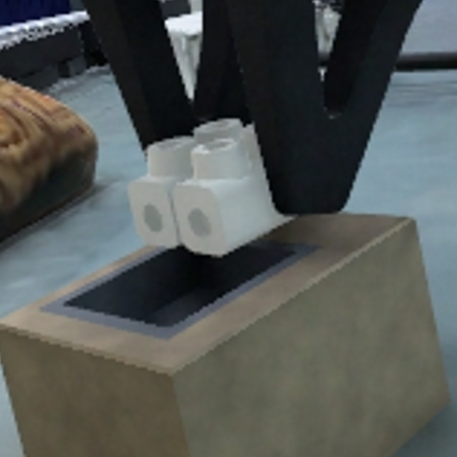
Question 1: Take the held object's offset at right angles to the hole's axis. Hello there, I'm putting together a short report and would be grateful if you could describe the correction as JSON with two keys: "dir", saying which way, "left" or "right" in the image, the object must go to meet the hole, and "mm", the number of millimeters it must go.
{"dir": "left", "mm": 10.3}
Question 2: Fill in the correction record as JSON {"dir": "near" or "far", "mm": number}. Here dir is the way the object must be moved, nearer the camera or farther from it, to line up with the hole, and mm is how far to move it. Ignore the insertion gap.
{"dir": "near", "mm": 9.2}
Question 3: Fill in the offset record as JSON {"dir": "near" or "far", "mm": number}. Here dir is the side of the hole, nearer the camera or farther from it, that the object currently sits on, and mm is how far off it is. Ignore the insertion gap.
{"dir": "far", "mm": 9.2}
